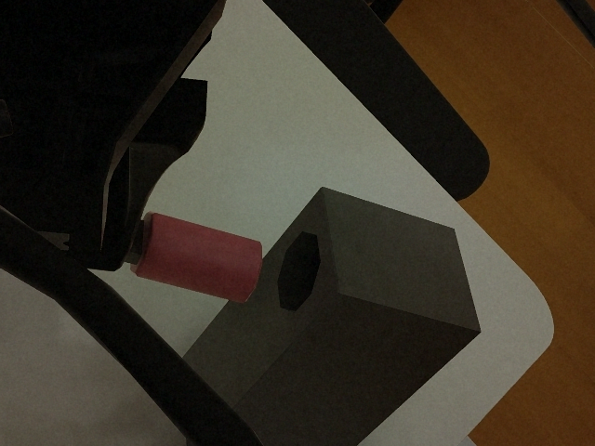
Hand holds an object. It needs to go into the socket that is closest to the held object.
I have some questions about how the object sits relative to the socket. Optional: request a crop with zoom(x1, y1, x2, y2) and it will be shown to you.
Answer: zoom(90, 160, 350, 420)
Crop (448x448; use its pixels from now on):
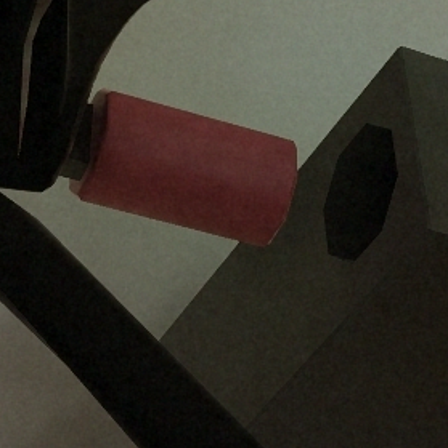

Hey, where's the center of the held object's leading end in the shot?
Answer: (277,193)

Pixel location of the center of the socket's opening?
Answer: (359,192)

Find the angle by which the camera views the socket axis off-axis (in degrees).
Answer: 63

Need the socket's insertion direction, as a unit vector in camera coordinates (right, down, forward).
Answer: [0.86, 0.26, 0.44]

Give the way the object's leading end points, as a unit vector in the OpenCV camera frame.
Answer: [0.91, 0.26, 0.33]

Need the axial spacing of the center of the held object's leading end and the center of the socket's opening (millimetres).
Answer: 12.0

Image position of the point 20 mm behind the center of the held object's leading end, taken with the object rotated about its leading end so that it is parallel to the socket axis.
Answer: (173,164)

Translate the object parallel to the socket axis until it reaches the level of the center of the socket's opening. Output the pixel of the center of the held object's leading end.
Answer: (337,209)

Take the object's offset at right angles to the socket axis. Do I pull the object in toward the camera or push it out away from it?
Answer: Pull it in toward the camera, 6.4 mm.

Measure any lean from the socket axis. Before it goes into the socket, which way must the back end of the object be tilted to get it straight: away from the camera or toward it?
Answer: The back end must be tilted 7° toward the camera.

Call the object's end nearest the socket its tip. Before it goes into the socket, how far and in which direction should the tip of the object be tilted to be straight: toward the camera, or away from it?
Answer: 7° away from the camera

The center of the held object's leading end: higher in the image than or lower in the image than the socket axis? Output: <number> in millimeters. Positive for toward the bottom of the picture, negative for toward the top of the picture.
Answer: 3.8

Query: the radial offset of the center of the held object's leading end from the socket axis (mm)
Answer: 7.5
